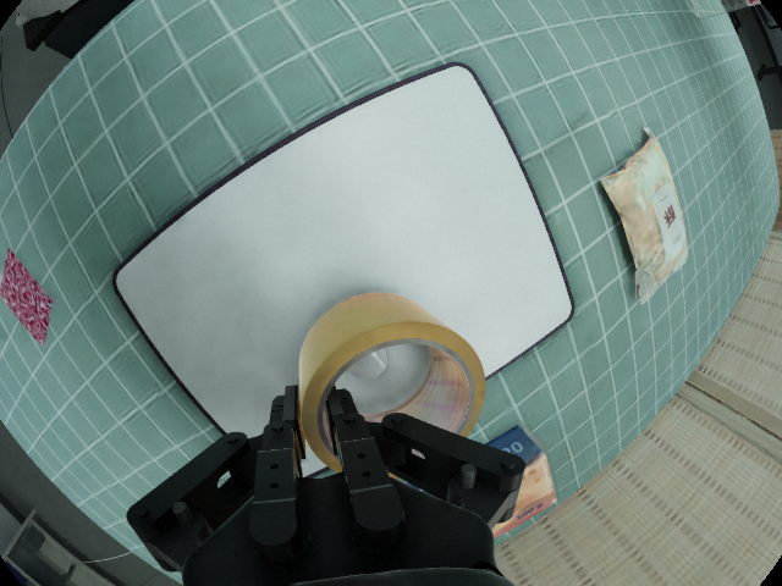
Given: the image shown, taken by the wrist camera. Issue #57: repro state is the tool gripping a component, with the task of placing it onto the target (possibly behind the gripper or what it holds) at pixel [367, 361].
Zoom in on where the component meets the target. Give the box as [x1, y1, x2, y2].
[270, 250, 520, 500]
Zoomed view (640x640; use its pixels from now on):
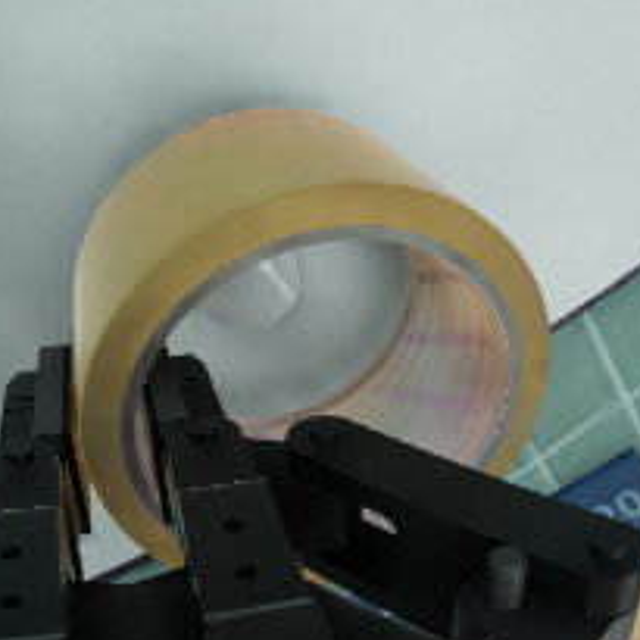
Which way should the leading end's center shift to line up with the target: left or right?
left
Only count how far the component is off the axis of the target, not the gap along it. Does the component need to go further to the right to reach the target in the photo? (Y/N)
N
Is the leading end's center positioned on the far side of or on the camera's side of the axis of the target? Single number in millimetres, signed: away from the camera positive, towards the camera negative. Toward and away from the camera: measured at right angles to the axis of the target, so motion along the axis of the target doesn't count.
-0.4
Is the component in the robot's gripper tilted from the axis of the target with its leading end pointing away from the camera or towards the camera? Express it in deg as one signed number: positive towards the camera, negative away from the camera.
1
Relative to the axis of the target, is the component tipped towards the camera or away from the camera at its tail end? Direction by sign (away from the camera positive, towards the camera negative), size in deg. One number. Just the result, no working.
1
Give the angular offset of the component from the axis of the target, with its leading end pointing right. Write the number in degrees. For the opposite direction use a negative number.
-5
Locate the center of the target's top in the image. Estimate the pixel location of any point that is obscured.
(247, 285)
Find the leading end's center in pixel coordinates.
(267, 293)
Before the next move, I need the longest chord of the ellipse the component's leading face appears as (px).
377
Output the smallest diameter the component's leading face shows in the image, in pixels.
330
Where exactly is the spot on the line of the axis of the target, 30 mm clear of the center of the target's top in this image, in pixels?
(262, 342)
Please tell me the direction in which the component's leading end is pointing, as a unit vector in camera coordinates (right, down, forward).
[-0.27, -0.23, 0.93]
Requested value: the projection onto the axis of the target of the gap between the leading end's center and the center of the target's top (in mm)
8.1
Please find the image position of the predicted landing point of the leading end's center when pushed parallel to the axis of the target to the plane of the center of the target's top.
(263, 279)
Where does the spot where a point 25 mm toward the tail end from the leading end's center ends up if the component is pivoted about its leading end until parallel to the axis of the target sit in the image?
(282, 342)
